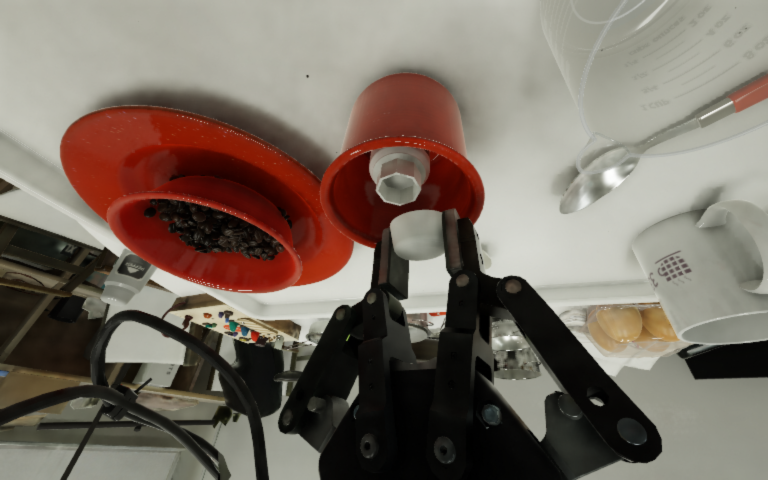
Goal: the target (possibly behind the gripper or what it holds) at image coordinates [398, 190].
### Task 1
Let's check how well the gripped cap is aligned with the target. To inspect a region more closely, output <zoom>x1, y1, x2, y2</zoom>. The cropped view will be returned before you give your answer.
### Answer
<zoom>340, 130, 500, 290</zoom>
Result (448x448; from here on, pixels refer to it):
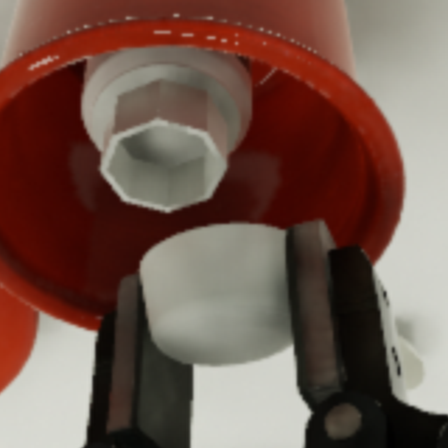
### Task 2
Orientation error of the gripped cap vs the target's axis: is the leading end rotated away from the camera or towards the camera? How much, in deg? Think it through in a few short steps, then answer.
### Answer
If it were straight, the gripped cap would be seen about 51° from end-on
It's seen about 64° from end-on
Its back end leans 64 - 51 = 13° away from the camera, so its leading end points towards the camera
Answer: towards, 13°
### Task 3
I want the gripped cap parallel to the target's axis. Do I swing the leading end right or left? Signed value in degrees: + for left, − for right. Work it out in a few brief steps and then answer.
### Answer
Leading end at [221, 264]
10 mm back along its center line: [226, 311]
If it were straight, that would be at [221, 305]
The difference has a component of 6.2 px right
At about 5.3 px/mm, that's 6.2 / 5.3 = 1.2 mm
Its back end leans asin(1.2 / 10) = 7° that way, so its leading end points left
Answer: -7
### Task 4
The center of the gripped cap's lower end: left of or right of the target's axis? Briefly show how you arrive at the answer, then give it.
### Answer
Leading end at [221, 264], target at [164, 168]
Gap along the axis ≈ 20.9 mm
Pushed straight on, it lands at [221, 187]
Its miss has a component of 57.6 px right
Scale that way ≈ 4.79 px/mm
Offset = 57.6 / 4.79 = 12.0 mm
Answer: right
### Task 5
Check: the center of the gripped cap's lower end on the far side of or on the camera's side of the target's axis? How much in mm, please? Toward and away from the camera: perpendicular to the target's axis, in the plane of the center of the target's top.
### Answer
far side, 5.3 mm
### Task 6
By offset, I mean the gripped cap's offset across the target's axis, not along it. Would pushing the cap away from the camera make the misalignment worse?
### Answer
Yes
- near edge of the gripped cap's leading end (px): [227, 223]
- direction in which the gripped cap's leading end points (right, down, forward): [-0.06, -0.91, 0.40]
